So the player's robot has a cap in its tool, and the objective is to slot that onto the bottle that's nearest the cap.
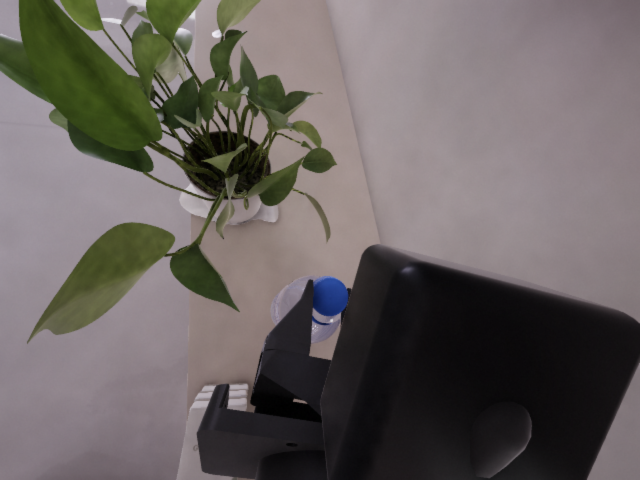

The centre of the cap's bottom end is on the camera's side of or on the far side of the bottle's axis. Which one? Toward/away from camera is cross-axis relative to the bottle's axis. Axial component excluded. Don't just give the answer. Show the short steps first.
Leading end at (326, 294), bottle at (328, 306)
Gap along the axis ≈ 6.9 mm
Pushed straight on, it lands at (324, 295)
Its miss has a component of 3.0 px towards the camera
Scale that way ≈ 1.15 px/mm
Offset = 3.0 / 1.15 = 2.6 mm
So: Camera's side
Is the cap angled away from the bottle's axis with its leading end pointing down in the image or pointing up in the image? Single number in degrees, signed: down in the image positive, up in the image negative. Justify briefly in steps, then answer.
Leading end at (326, 294)
10 mm back along its center line: (329, 296)
If it were straight, that would be at (331, 293)
The difference has a component of 2.5 px down in the image
At about 1.37 px/mm, that's 2.5 / 1.37 = 1.8 mm
Its rear end leans asin(1.8 / 10) = 10° that way, so its leading end points up in the image
So: -10
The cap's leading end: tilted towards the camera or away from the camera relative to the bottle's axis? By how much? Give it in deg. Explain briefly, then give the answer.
Leading end at (326, 294)
10 mm back along its center line: (329, 296)
If it were straight, that would be at (331, 293)
The difference has a component of 2.0 px towards the camera
At about 1.25 px/mm, that's 2.0 / 1.25 = 1.6 mm
Its rear end leans asin(1.6 / 10) = 9° that way, so its leading end points away from the camera
So: Away, 9°
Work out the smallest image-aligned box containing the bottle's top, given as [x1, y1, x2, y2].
[313, 290, 343, 323]
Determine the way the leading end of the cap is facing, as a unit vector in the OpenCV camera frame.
[-0.16, 0.11, 0.98]
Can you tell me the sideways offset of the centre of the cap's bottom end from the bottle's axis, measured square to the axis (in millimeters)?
9.7 mm
